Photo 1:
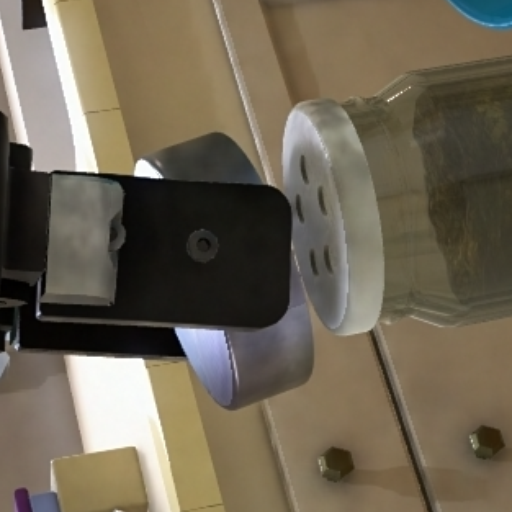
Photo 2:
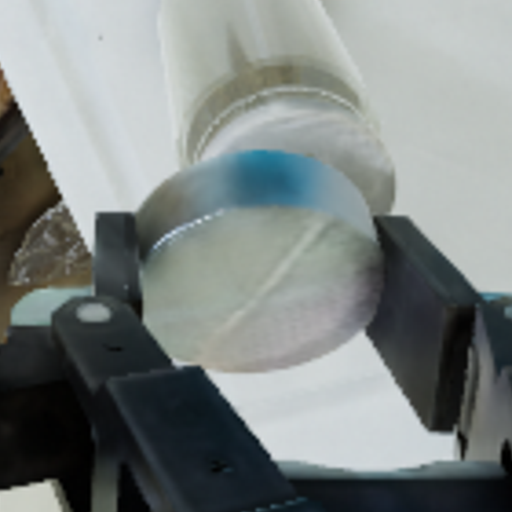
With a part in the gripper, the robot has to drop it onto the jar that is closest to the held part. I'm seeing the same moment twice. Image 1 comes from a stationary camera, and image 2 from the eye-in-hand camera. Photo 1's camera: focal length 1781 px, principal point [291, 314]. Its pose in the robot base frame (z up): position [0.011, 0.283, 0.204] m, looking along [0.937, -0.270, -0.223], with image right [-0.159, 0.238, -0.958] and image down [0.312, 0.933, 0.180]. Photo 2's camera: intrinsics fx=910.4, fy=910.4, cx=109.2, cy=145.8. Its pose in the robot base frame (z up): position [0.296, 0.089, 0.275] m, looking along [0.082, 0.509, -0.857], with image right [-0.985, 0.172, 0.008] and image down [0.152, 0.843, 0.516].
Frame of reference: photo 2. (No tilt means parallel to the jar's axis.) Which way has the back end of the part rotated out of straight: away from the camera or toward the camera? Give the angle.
Away from the camera, 9°
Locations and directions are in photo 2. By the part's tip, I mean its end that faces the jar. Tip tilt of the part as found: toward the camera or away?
As found, the tip is tilted 9° toward the camera.
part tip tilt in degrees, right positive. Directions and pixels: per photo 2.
2
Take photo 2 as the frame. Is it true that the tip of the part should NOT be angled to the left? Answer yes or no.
no
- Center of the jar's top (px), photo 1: [313, 220]
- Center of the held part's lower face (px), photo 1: [260, 258]
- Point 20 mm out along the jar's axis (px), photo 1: [194, 241]
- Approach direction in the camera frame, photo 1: [0.96, -0.18, 0.22]
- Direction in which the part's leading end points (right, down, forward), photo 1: [0.91, -0.33, 0.24]
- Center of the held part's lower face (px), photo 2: [247, 239]
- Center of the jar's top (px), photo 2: [295, 201]
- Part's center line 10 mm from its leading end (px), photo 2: [254, 281]
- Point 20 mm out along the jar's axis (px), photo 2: [317, 268]
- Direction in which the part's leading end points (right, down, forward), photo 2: [-0.01, -0.65, 0.76]
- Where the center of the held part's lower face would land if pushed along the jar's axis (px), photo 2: [241, 215]
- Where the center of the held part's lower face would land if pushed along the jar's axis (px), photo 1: [305, 250]
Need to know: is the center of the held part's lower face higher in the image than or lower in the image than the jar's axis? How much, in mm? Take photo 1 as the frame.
Lower, 4.5 mm
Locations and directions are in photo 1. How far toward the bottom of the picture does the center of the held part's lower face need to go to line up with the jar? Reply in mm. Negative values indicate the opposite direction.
-4.5
